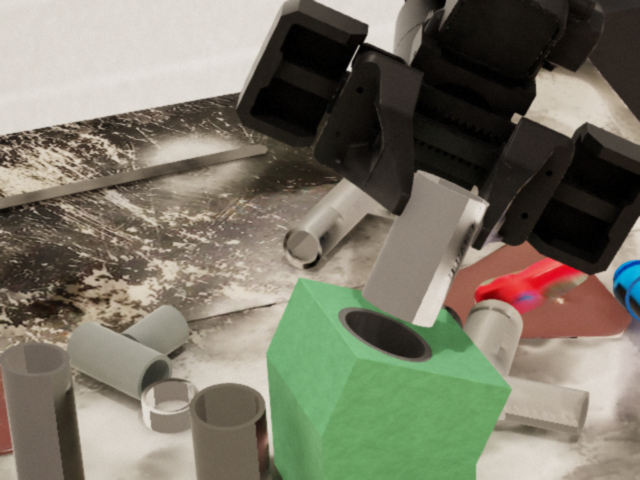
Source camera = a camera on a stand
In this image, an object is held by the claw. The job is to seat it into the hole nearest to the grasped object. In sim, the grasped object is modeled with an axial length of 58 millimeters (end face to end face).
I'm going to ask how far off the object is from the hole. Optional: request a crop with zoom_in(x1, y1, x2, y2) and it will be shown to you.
zoom_in(260, 140, 600, 480)
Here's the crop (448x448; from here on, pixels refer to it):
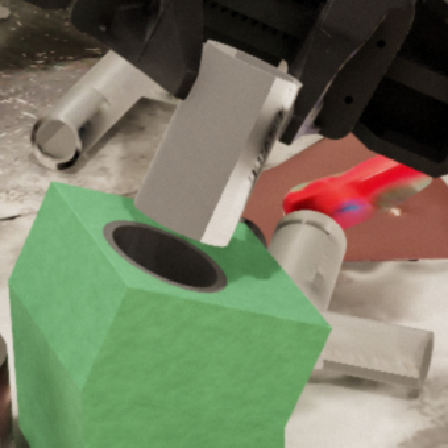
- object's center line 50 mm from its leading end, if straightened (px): [241, 88]
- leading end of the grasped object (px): [180, 224]

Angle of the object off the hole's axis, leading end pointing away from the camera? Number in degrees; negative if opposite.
-10

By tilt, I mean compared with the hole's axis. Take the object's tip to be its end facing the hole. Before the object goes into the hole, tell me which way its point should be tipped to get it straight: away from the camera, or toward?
Away
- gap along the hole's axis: 16.0 mm
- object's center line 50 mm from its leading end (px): [244, 84]
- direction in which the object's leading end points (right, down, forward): [-0.41, 0.90, 0.15]
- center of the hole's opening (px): [165, 256]
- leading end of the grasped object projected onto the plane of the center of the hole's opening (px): [161, 267]

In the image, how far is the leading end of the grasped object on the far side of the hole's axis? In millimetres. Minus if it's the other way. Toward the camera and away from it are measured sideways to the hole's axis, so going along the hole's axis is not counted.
-11.1

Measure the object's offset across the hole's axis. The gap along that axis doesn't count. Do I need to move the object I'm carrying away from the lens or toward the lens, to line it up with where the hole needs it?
I need to move it away from the lens.
